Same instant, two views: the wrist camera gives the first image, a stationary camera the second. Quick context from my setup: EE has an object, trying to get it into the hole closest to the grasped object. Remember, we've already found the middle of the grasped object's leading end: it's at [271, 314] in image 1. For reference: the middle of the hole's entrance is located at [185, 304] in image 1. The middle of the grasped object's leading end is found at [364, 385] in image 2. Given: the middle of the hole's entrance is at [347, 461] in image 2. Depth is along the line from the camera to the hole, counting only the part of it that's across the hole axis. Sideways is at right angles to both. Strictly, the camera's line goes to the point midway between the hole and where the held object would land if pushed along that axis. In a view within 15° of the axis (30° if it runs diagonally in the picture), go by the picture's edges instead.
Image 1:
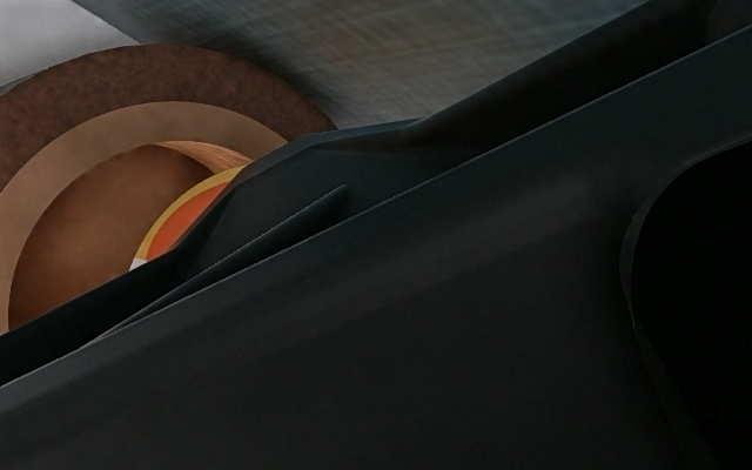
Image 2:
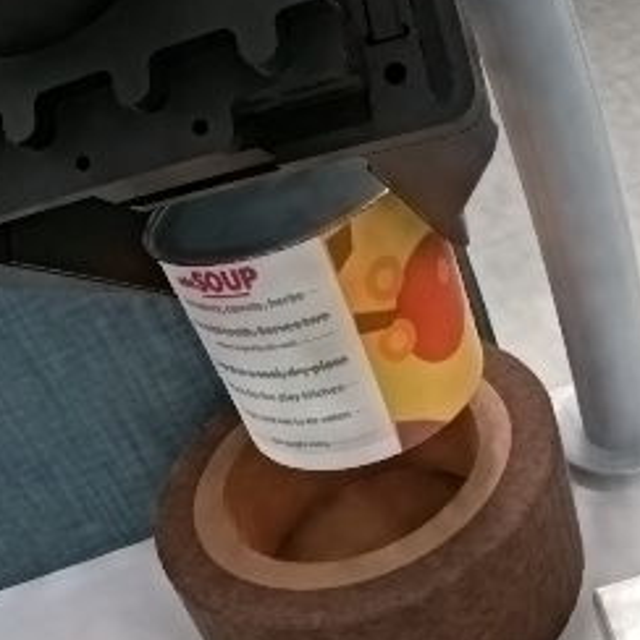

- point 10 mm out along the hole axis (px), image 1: [205, 313]
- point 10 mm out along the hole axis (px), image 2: [335, 430]
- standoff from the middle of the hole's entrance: 1.56 cm
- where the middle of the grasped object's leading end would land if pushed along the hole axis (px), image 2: [383, 435]
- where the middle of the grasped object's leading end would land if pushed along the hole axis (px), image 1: [236, 301]
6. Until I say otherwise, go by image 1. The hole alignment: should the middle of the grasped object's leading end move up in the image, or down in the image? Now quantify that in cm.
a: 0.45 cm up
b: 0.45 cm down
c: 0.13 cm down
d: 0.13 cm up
b
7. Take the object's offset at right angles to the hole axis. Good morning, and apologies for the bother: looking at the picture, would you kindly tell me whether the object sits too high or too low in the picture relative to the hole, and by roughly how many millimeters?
Too high, by 4.5 mm
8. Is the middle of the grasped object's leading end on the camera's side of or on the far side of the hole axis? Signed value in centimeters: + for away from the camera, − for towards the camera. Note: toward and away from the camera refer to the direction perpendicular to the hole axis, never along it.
1.03
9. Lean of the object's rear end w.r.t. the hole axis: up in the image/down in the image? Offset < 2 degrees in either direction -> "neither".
neither
